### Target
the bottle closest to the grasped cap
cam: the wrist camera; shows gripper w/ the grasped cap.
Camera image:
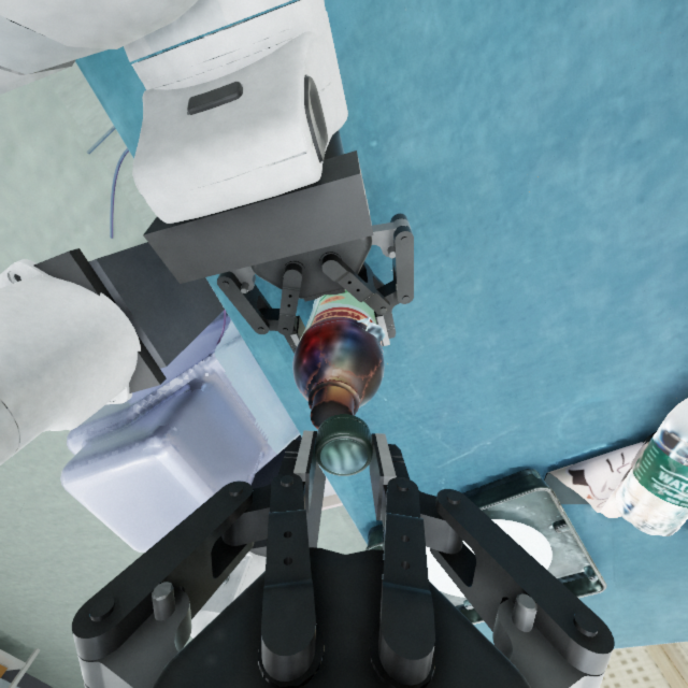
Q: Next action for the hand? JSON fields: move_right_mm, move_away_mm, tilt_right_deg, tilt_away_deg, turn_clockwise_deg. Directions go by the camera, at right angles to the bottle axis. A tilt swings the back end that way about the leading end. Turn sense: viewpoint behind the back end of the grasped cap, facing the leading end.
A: {"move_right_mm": -7.8, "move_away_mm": 2.9, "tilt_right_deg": -3, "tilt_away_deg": 1, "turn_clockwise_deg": 0}

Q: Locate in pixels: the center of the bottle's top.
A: (331, 417)

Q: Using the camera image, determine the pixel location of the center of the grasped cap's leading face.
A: (343, 435)

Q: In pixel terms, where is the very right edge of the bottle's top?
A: (353, 420)

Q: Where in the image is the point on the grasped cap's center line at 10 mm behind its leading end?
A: (343, 448)

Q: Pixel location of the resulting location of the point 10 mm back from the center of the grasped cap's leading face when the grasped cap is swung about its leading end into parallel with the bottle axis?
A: (342, 448)

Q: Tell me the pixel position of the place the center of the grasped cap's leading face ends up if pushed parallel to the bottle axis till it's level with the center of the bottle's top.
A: (345, 415)

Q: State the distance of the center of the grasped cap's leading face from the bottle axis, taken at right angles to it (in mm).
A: 8.3
